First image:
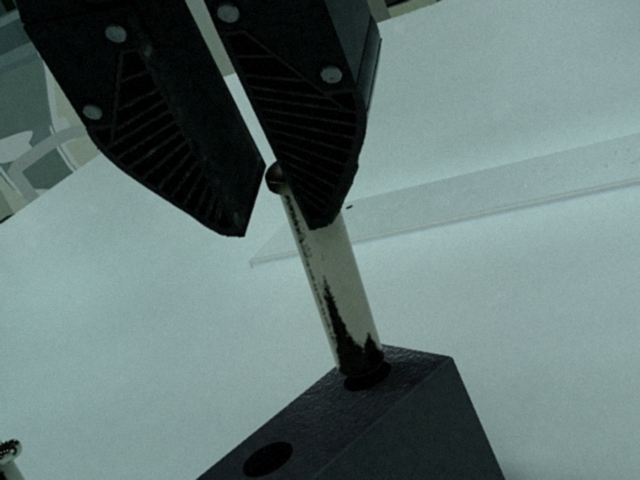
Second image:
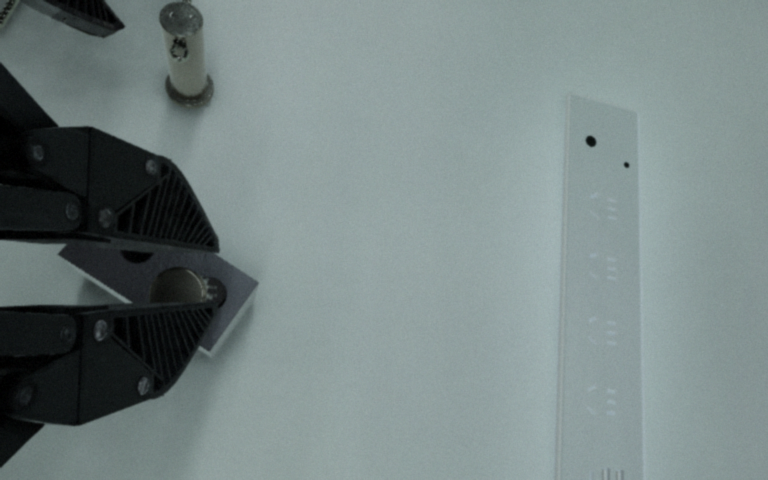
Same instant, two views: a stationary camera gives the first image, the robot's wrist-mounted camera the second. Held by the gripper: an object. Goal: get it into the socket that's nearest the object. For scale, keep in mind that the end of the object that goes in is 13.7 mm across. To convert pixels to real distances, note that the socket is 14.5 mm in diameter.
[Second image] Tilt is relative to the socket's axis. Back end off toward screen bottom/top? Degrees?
Toward screen bottom, 11°
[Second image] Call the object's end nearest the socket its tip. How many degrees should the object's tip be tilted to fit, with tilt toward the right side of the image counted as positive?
-7°
